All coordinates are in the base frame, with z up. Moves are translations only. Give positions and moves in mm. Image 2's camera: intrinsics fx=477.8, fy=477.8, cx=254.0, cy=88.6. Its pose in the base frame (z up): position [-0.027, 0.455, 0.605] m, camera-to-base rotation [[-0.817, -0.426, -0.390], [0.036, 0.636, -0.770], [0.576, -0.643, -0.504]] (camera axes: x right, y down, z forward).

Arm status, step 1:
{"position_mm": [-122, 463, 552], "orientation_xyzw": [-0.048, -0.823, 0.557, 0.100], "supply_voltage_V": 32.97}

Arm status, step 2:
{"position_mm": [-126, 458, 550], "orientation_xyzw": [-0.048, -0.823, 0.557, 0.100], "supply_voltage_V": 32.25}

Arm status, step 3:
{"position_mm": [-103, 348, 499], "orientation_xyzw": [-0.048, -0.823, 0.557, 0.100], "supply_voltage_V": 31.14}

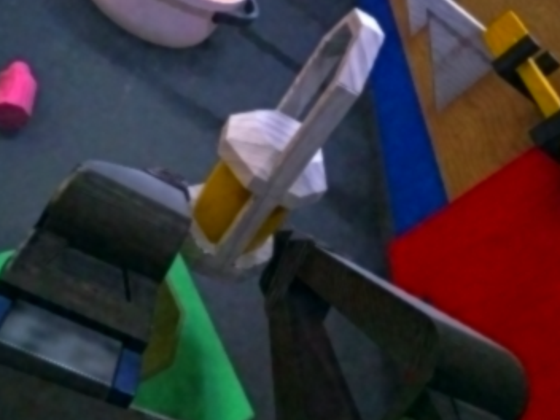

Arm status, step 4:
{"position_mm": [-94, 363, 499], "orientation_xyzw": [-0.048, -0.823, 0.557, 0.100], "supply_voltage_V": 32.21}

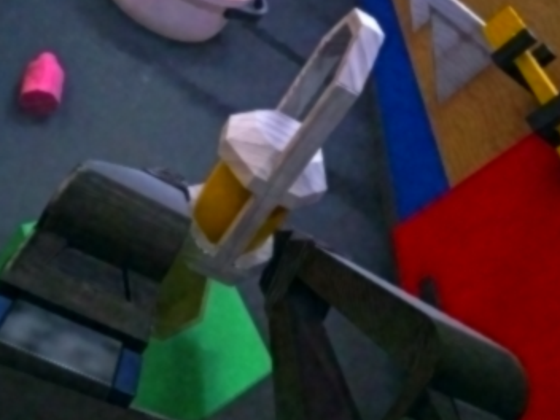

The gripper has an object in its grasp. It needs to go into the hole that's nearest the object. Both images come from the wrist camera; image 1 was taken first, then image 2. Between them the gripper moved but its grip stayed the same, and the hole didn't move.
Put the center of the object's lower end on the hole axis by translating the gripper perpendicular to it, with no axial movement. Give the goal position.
[-90, 360, 499]

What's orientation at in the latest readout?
[-0.048, -0.823, 0.557, 0.100]

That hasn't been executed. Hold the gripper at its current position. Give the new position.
[-94, 363, 499]

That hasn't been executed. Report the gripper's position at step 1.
[-122, 463, 552]
